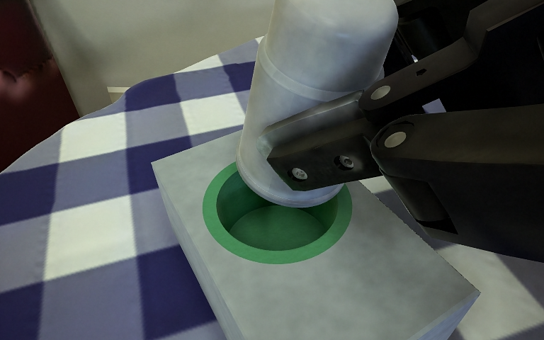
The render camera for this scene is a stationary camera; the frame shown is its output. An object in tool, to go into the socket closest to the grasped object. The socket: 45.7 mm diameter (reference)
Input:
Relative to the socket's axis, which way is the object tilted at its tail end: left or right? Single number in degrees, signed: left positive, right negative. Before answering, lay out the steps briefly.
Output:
Lower end at [291, 160]
50 mm back along its center line: [323, 53]
If it were straight, that would be at [294, 39]
The difference has a component of 28.3 px right
At about 3.32 px/mm, that's 28.3 / 3.32 = 8.5 mm
Its tail end leans asin(8.5 / 50) = 10° that way, so its lower end points left
Final answer: -10

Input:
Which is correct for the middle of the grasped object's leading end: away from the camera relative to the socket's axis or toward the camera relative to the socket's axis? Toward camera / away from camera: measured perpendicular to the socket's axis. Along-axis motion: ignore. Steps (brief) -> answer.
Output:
Lower end at [291, 160], socket at [277, 199]
Gap along the axis ≈ 5.0 mm
Pushed straight in, it lands at [291, 169]
Its miss has a component of 30.2 px away from the camera
Scale that way ≈ 1.81 px/mm
Offset = 30.2 / 1.81 = 16.7 mm
Final answer: Away

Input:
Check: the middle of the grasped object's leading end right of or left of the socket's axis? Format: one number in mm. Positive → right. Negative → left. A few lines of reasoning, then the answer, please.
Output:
Lower end at [291, 160], socket at [277, 199]
Gap along the axis ≈ 5.0 mm
Pushed straight in, it lands at [291, 169]
Its miss has a component of 14.1 px right
Scale that way ≈ 2.55 px/mm
Offset = 14.1 / 2.55 = 5.5 mm
Final answer: 5.5

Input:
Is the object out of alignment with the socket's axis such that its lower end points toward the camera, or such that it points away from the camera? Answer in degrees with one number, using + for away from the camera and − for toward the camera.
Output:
8

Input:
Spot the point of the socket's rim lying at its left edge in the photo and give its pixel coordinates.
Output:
[216, 199]

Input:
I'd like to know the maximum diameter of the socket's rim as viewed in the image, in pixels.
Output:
122 px

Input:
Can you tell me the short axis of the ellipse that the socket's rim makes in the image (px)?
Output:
91 px

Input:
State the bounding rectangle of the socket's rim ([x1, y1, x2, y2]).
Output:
[216, 159, 338, 250]

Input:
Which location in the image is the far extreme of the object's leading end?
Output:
[292, 121]

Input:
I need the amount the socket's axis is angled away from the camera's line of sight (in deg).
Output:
42°

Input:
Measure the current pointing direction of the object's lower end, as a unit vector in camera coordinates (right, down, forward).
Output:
[-0.15, 0.62, 0.77]

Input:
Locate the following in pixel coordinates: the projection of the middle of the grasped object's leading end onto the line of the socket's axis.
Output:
[276, 190]
